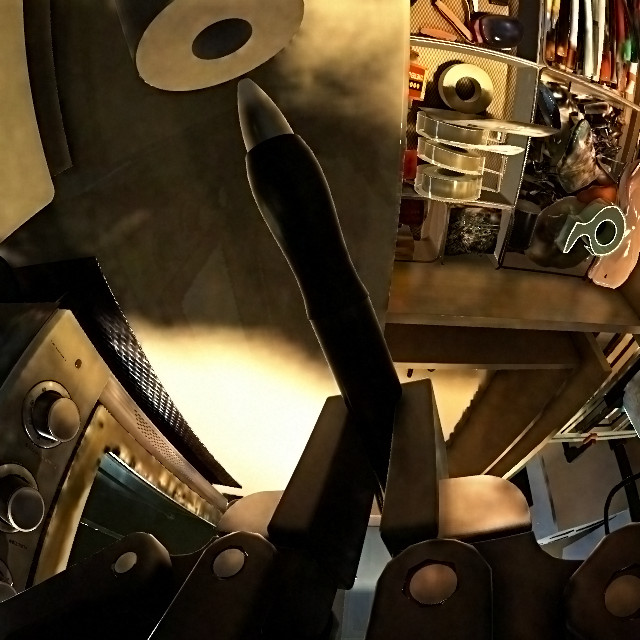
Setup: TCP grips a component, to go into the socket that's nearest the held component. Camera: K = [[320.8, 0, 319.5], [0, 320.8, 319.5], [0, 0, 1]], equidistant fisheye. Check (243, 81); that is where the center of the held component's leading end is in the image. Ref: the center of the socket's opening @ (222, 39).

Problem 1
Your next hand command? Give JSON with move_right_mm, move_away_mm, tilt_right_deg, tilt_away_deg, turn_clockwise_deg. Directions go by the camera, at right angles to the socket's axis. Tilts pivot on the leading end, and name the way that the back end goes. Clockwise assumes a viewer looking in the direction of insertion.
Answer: {"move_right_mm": -0.2, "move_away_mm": 2.2, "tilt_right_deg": 2, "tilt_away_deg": 3, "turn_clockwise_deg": 0}
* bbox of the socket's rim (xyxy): [191, 18, 252, 59]
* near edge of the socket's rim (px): (213, 23)
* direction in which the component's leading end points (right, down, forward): [-0.37, -0.91, -0.20]
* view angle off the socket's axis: 51.6°
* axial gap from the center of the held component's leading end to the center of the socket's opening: 14 mm
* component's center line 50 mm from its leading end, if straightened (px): (348, 308)
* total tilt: 3.8°
